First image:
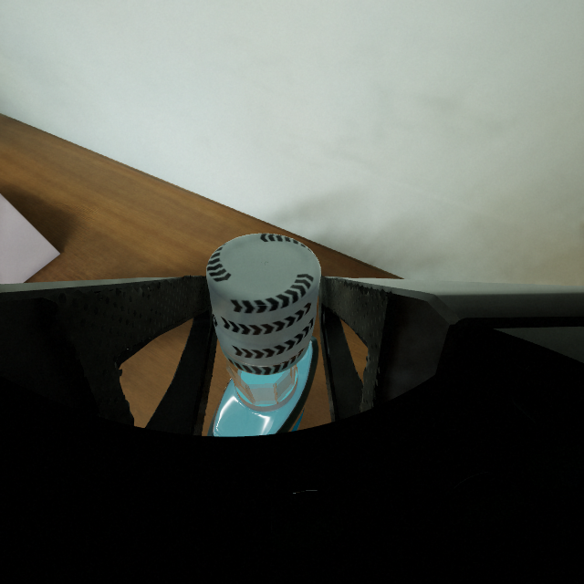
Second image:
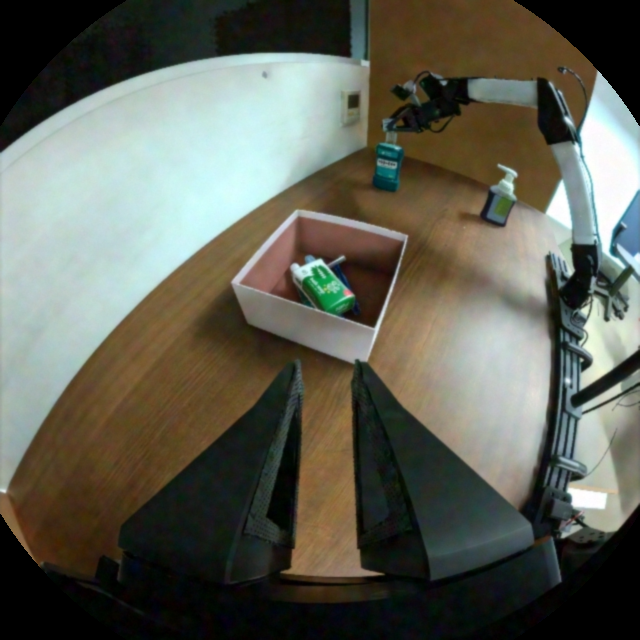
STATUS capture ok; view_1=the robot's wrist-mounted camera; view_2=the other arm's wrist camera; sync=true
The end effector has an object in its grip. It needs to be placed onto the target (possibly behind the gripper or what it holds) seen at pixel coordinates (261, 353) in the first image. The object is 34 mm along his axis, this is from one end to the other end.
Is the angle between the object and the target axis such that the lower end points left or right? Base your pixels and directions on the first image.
left
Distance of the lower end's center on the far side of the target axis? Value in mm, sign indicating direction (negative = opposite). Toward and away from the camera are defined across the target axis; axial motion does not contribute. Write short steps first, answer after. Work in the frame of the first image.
The first image: lower end at [265, 334], target at [261, 353]
The second image: lower end at [389, 131], target at [391, 132]
Let g be the gap along the axis, d the offset away from the first image's camera, and s the offset to the right in the first image
s ≈ 2.6 mm
In the first image it looks 6.0 mm out along the axis: 0.38 g + 0.92 d - 0.03 s = 6.0
In the second image it looks 3.5 mm out along the axis: 0.98 g - 0.09 d + 0.18 s = 3.5
Solving: g = 3.6 mm, d = 5.1 mm
Answer: 5.1
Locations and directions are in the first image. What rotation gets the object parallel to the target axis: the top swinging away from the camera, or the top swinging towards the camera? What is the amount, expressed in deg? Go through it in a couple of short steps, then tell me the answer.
If it were straight, the object would be seen about 26° from end-on
It's seen about 35° from end-on
Its top leans 35 - 26 = 9° away from the camera, so its lower end points towards the camera
Answer: towards, 9°
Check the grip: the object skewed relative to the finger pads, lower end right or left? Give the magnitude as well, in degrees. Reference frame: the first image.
left, 1°
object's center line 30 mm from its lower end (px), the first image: [264, 272]
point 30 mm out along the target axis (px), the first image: [252, 310]
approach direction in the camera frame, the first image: [-0.02, 0.58, 0.81]
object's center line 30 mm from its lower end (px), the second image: [388, 120]
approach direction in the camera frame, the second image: [0.02, 0.58, 0.81]
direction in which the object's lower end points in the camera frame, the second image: [0.17, 0.61, 0.77]
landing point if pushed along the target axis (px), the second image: [389, 132]
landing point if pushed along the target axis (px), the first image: [266, 339]
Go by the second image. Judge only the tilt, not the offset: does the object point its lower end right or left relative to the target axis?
right
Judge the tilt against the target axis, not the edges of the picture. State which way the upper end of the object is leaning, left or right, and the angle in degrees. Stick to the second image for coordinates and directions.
Left, 9 degrees
